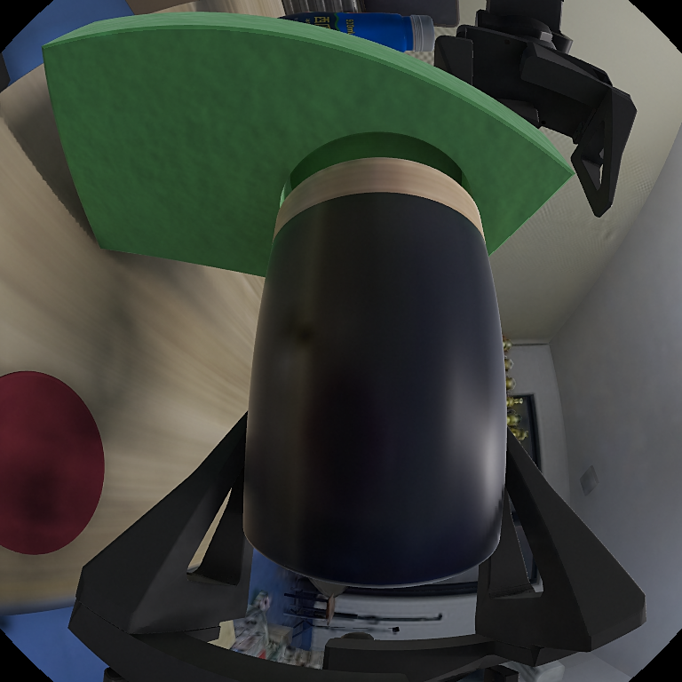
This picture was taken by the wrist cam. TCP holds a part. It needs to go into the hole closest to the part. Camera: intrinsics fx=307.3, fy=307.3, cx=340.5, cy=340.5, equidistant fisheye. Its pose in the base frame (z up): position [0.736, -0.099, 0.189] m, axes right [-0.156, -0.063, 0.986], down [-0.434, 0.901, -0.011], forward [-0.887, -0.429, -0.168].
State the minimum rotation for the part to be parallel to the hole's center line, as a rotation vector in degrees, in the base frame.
[1, 0, -10]
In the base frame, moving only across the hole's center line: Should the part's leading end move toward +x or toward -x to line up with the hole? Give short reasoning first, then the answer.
Move to the right ≈ -0.3 mm, along [-0.05, 0.00, 1.00]
Move away from the viewer ≈ 3.6 mm, along [-1.00, 0.00, -0.05]
x: -0.3 × -0.05 + 3.6 × -1.0 = -3.6 mm
So: -x
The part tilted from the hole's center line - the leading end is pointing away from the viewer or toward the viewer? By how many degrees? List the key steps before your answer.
If it were straight, the part would be seen about 44° from end-on
It's seen about 54° from end-on
Its rear end leans 54 - 44 = 10° away from the viewer, so its leading end points toward the viewer
So: toward, 10°
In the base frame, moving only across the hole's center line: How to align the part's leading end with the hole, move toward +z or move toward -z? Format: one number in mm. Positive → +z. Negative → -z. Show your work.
Move to the right ≈ -0.3 mm, along [-0.05, 0.00, 1.00]
Move away from the viewer ≈ 3.6 mm, along [-1.00, 0.00, -0.05]
z: -0.3 × 1.0 + 3.6 × -0.05 = -0.5 mm
So: -0.5
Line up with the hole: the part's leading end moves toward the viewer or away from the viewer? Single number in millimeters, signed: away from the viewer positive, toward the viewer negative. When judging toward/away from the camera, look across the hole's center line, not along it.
+3.6
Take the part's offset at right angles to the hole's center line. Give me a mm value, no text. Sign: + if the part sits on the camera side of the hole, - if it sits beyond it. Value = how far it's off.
3.6
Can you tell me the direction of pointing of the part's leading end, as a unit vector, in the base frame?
[0.17, -0.99, 0.01]
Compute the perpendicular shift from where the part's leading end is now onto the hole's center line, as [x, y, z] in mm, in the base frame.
[-3.5, 0.0, -0.5]
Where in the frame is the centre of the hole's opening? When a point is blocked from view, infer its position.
(376, 220)
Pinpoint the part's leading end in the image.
(377, 230)
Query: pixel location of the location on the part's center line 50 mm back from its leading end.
(377, 360)
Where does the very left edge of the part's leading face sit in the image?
(281, 234)
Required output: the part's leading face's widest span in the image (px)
196 px
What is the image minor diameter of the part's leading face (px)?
121 px
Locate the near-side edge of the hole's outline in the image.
(373, 131)
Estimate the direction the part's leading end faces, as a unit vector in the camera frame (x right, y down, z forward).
[0.05, -0.96, 0.27]
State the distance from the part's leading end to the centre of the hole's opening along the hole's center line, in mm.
10.0 mm
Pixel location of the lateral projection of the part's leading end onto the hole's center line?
(377, 237)
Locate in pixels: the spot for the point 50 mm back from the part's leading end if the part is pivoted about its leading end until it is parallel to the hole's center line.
(378, 351)
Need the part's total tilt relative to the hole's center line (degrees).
10°
